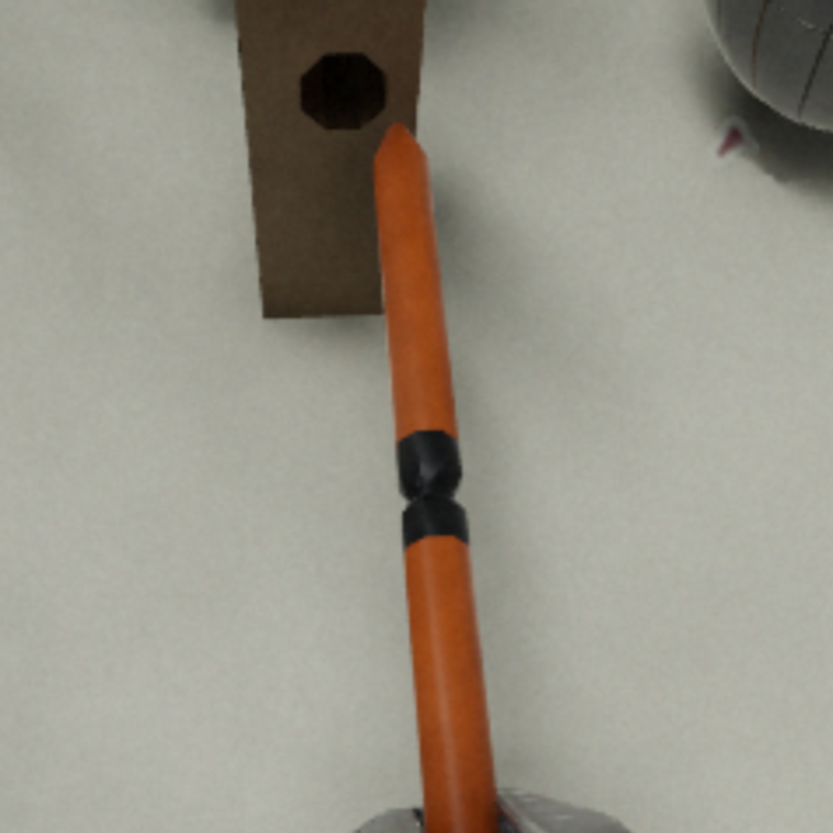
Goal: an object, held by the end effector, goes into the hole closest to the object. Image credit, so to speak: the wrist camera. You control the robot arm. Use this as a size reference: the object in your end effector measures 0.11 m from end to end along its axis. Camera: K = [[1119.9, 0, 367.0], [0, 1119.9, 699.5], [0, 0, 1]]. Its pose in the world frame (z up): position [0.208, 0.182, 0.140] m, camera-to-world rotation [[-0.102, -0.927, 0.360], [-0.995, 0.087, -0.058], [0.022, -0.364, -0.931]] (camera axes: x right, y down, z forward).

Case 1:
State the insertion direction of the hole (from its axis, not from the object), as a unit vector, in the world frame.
[1.00, -0.03, 0.00]
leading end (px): (397, 132)
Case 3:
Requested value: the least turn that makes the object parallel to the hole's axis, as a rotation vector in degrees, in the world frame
[0, -4, 1]
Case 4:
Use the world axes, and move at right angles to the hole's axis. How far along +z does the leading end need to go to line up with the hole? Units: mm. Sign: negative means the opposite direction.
3.6
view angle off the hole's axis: 40°
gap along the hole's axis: 2.8 mm
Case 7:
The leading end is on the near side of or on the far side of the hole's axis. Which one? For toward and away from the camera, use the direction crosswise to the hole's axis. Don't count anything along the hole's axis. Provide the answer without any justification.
far side
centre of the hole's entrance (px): (343, 92)
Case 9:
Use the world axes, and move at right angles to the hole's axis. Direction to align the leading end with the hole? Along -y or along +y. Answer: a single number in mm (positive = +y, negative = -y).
6.5
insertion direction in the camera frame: [-0.07, -0.93, 0.36]
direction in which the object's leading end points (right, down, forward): [-0.05, -0.90, 0.43]
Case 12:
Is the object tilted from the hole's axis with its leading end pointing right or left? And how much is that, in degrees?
right, 1°
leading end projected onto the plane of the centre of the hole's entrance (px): (395, 116)
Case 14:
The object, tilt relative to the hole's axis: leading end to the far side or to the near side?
far side
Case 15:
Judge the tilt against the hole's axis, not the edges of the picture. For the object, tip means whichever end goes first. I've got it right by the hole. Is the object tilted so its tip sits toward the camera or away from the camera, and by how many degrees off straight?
Tip away from the camera, 4°
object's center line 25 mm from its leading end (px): (411, 283)
